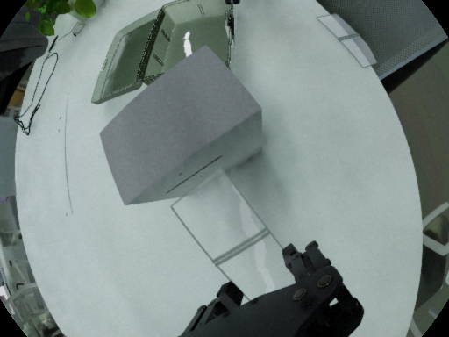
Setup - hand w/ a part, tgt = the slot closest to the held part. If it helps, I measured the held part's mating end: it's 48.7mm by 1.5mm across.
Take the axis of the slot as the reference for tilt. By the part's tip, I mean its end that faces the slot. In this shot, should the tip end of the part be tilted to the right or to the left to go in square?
It should be tilted to the right.
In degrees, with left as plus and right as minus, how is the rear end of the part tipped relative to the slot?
-6°
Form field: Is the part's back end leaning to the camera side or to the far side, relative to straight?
The back end leans 4° to the far side.
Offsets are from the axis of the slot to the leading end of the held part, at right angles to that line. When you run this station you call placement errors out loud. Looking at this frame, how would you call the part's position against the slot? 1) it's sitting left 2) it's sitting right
1
